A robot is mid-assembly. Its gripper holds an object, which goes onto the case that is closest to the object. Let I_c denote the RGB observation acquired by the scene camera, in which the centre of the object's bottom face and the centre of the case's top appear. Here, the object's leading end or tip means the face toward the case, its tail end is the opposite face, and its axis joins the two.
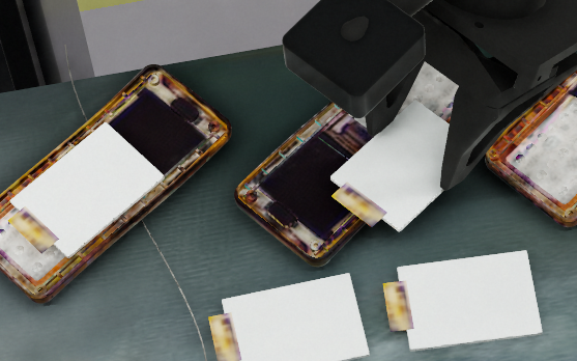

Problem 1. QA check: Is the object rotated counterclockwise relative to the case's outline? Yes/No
Yes
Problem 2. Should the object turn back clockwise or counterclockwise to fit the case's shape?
clockwise
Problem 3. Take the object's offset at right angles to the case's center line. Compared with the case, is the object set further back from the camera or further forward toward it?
Further forward
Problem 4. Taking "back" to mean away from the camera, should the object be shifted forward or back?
back
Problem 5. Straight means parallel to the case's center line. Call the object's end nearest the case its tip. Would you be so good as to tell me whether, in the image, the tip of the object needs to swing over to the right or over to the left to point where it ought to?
It needs to swing 4° over to the right.
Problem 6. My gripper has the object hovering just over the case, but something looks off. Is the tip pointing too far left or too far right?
Too far left.
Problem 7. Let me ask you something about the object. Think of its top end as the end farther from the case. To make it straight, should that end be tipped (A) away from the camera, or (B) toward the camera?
B
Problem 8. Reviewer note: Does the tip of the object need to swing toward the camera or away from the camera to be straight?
The tip needs to swing 3° away from the camera.
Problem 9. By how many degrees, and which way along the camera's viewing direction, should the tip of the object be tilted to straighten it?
3° away from the camera
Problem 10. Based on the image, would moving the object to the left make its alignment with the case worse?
No
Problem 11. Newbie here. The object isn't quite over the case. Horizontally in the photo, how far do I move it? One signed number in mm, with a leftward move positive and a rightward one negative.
+18.2 mm
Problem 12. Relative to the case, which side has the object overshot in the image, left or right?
Right
